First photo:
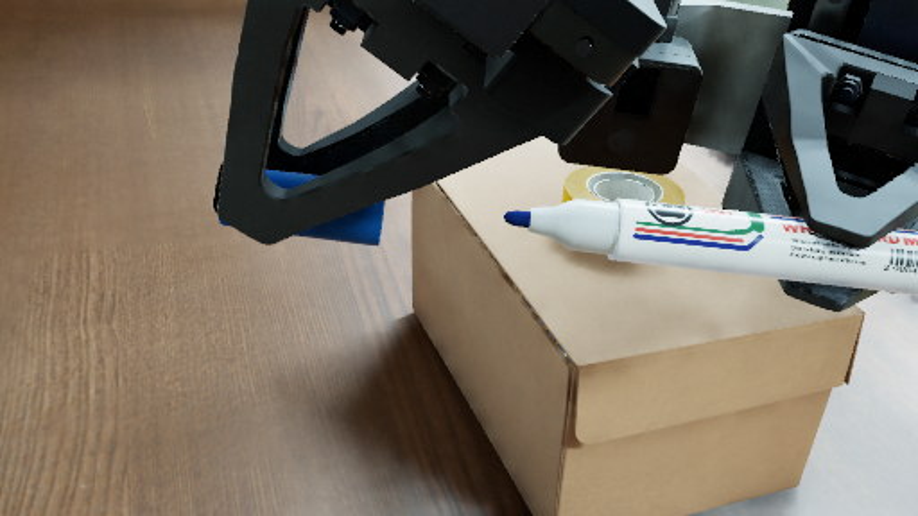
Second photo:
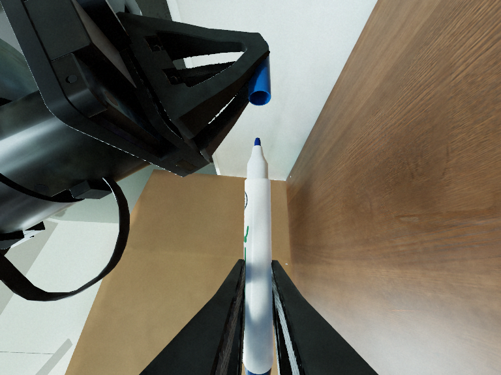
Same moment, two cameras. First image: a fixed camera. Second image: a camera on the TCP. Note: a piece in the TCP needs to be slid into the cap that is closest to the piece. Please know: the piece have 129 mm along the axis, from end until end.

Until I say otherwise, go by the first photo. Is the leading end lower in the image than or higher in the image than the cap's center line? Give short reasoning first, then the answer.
Leading end at (503, 216), cap at (382, 215)
Gap along the axis ≈ 29.4 mm
Pushed straight in, it lands at (384, 202)
Its miss has a component of 13.2 px up in the image
Scale that way ≈ 4.1 px/mm
Offset = 13.2 / 4.1 = 3.2 mm
=> Higher

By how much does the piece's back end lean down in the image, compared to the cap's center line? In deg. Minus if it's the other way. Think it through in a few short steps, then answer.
Leading end at (503, 216)
50 mm back along its center line: (701, 238)
If it were straight, that would be at (701, 241)
The difference has a component of 2.5 px up in the image
At about 4.01 px/mm, that's 2.5 / 4.01 = 0.6 mm
Its back end leans asin(0.6 / 50) = 1° that way, so its leading end points down in the image
=> -1
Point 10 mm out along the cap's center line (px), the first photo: (423, 220)
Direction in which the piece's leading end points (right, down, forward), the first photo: [-0.99, -0.11, -0.06]
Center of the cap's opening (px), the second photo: (259, 98)
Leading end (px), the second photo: (257, 137)
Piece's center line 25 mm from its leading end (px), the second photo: (257, 176)
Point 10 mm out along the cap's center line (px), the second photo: (259, 112)
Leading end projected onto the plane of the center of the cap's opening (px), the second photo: (257, 95)

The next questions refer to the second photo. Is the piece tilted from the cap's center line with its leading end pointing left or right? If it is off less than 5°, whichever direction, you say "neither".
neither
